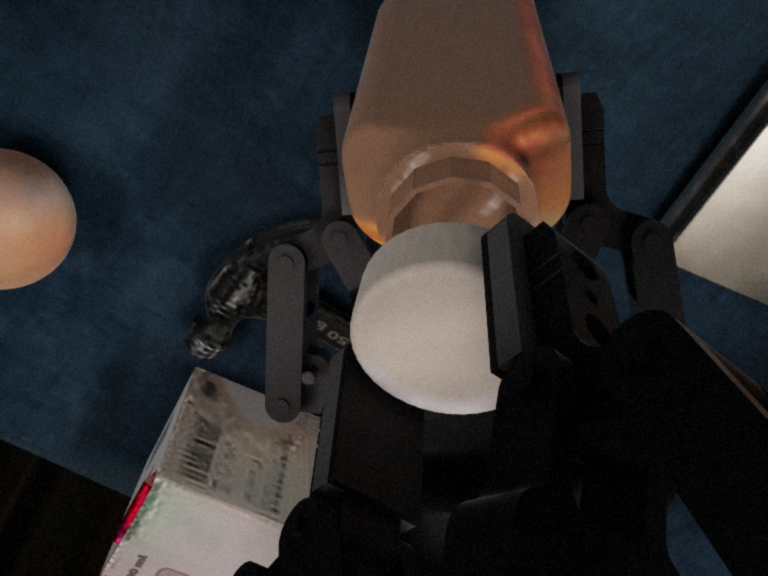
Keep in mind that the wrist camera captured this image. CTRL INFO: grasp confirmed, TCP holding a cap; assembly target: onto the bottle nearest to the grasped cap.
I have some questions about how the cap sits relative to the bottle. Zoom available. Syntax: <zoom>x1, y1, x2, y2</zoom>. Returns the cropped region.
<zoom>320, 60, 650, 390</zoom>
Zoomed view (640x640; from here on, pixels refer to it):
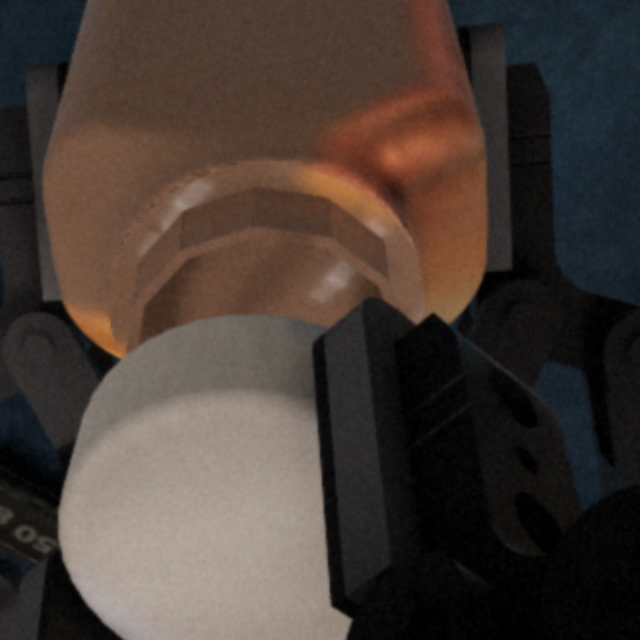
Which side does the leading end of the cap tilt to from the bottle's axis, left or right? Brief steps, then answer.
Leading end at (261, 465)
10 mm back along its center line: (253, 524)
If it were straight, that would be at (261, 521)
The difference has a component of 7.3 px left
At about 9.49 px/mm, that's 7.3 / 9.49 = 0.8 mm
Its rear end leans asin(0.8 / 10) = 5° that way, so its leading end points right
Final answer: Right
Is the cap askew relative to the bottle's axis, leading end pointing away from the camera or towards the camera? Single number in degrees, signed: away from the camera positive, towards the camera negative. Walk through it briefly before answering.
If it were straight, the cap would be seen about 36° from end-on
It's seen about 39° from end-on
Its rear end leans 39 - 36 = 3° away from the camera, so its leading end points towards the camera
Final answer: -3
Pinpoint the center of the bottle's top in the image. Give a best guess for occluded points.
(266, 353)
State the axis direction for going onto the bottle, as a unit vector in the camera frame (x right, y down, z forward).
[0.08, -0.58, 0.81]
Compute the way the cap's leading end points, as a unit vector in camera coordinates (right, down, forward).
[0.15, -0.61, 0.77]
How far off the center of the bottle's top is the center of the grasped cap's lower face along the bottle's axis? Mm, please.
24.1 mm
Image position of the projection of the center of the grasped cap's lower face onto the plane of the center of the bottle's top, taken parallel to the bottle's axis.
(261, 349)
